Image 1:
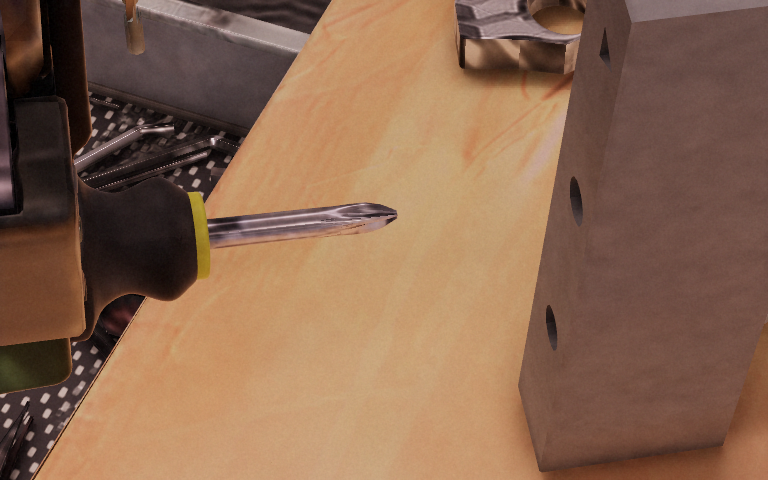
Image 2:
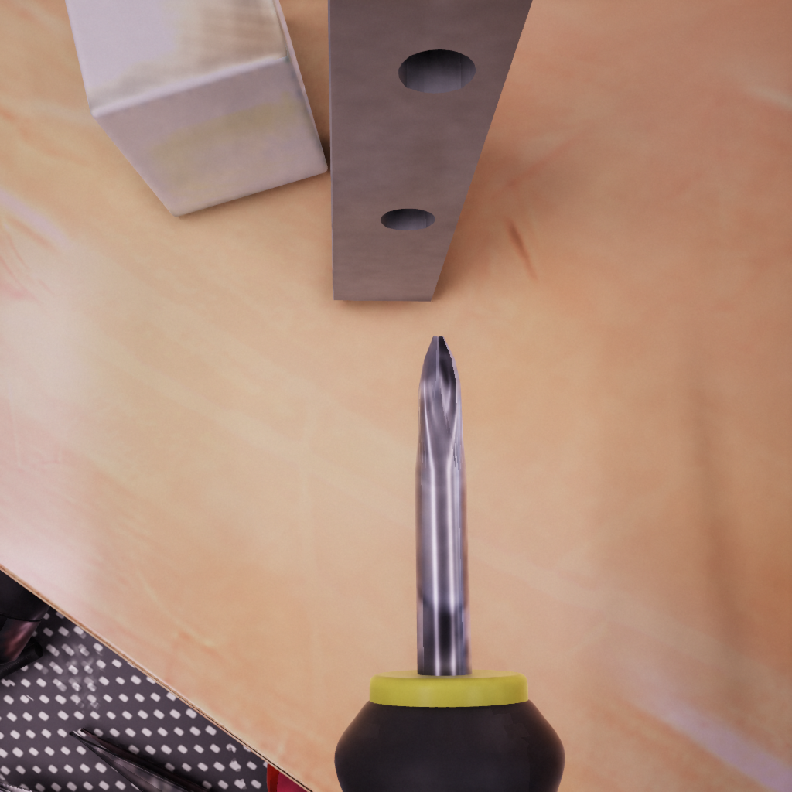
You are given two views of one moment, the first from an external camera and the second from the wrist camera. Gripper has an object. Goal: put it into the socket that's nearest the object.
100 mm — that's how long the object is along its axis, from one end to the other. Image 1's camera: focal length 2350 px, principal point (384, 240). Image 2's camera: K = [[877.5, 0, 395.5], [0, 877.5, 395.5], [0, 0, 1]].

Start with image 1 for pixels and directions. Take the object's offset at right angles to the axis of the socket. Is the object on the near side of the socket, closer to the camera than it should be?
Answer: Yes
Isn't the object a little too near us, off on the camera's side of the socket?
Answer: Yes
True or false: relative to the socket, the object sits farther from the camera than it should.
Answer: False
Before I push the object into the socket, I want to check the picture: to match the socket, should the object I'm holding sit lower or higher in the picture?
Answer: lower
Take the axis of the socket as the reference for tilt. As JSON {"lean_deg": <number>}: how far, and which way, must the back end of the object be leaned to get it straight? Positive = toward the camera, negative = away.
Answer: {"lean_deg": -2}
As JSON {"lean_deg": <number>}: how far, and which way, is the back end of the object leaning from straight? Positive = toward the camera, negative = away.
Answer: {"lean_deg": 2}
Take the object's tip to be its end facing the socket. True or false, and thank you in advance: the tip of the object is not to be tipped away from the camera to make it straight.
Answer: True
